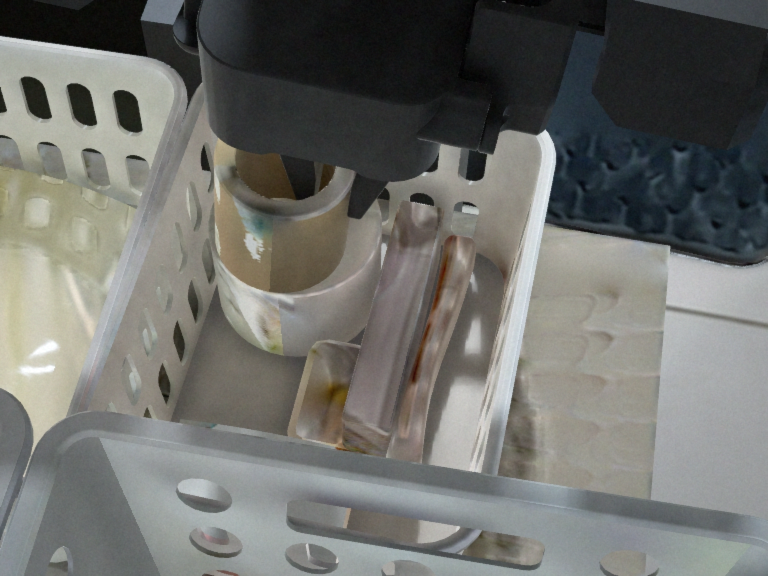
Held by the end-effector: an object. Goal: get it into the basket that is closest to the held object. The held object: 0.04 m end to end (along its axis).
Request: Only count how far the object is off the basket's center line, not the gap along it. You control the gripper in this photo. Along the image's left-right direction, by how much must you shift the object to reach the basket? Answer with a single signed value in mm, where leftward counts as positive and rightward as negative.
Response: -13.2 mm

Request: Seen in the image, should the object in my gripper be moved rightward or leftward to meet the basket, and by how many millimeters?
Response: Rightward, 13.2 mm

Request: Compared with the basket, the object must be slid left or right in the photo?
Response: Right

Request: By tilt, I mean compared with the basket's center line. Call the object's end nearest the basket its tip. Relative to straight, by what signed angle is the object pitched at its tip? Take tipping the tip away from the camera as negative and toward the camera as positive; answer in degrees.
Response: -2°

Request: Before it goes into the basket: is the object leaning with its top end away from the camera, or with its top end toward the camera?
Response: toward

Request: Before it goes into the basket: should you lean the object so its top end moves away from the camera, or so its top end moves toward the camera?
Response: away

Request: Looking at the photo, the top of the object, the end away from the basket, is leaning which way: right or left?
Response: right

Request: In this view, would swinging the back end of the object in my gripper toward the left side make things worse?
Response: No

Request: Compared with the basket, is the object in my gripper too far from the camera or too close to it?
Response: It's too far from the camera.

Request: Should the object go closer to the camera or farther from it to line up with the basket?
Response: Closer

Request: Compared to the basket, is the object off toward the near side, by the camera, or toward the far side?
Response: Toward the far side, 11.9 mm.
